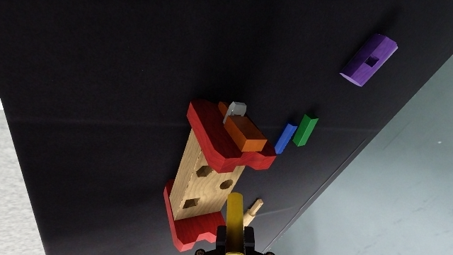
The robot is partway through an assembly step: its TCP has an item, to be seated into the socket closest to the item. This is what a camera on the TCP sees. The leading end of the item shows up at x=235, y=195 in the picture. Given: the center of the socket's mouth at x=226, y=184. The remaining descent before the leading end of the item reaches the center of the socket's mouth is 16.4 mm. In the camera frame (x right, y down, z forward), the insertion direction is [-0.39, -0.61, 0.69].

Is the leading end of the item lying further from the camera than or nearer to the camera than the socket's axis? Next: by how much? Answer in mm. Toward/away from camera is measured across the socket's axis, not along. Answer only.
1.3 mm nearer
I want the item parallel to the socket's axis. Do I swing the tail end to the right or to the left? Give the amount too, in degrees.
24° right
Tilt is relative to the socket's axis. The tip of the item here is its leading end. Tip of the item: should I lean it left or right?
Left.
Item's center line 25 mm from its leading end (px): x=234, y=220
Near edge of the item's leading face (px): x=233, y=191
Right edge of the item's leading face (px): x=242, y=194
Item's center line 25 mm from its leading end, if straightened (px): x=246, y=218
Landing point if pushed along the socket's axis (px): x=228, y=182
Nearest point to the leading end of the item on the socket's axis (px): x=232, y=197
